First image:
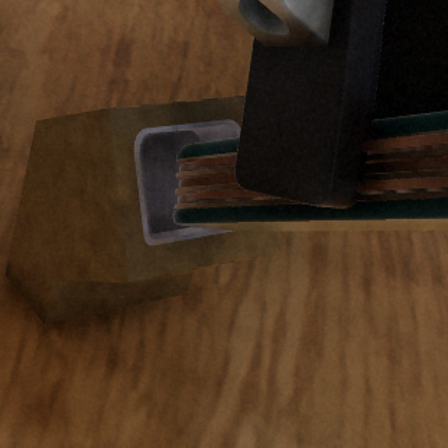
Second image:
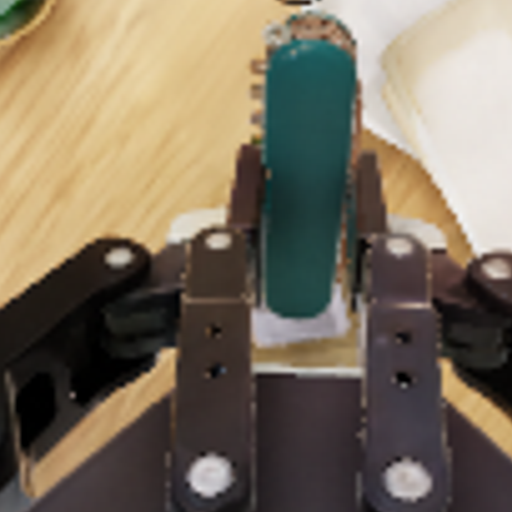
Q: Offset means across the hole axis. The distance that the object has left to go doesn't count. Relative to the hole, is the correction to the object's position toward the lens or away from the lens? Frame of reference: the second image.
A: Toward the lens
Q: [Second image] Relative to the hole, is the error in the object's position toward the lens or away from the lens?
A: Away from the lens
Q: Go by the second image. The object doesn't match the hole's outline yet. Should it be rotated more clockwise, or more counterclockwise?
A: It should be rotated more counterclockwise.
